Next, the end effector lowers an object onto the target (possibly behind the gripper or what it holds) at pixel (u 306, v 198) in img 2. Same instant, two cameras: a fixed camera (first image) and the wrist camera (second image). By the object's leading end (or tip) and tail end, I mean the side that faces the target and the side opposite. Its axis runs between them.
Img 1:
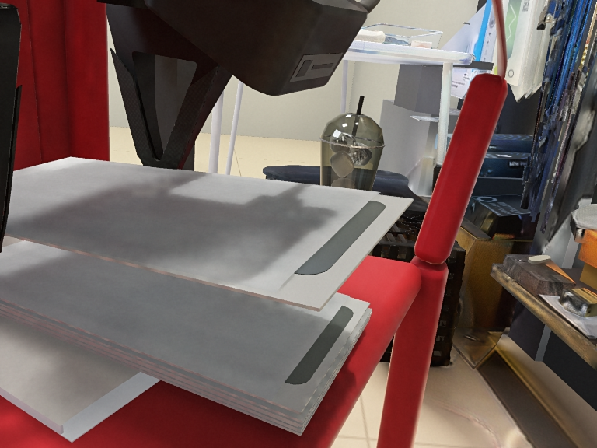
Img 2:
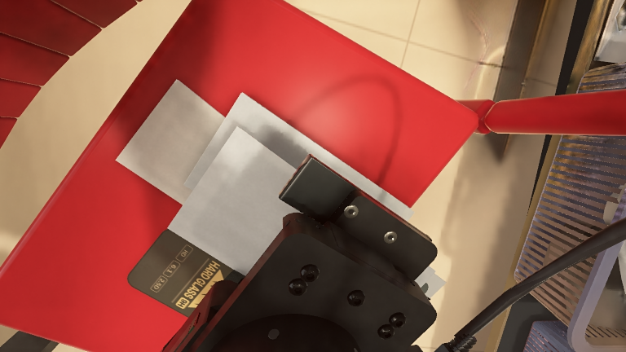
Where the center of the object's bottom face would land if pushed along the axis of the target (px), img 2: [305, 227]
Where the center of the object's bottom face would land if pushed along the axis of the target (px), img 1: [146, 313]

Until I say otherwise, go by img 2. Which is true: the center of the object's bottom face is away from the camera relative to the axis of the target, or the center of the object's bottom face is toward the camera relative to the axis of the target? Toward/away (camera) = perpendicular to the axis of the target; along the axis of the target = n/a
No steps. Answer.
Away

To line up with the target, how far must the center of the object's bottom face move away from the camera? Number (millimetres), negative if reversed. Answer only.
-25
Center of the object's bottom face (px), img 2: [313, 255]
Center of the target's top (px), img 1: [153, 283]
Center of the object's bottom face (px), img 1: [146, 204]

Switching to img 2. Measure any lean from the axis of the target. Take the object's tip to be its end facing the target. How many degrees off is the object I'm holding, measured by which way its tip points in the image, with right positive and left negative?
7.0°

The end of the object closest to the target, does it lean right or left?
It leans right.
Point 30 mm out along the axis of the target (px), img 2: [311, 212]

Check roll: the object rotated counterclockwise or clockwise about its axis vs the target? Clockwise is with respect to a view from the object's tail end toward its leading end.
Clockwise

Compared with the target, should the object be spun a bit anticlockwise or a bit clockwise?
anticlockwise
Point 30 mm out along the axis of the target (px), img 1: [153, 220]
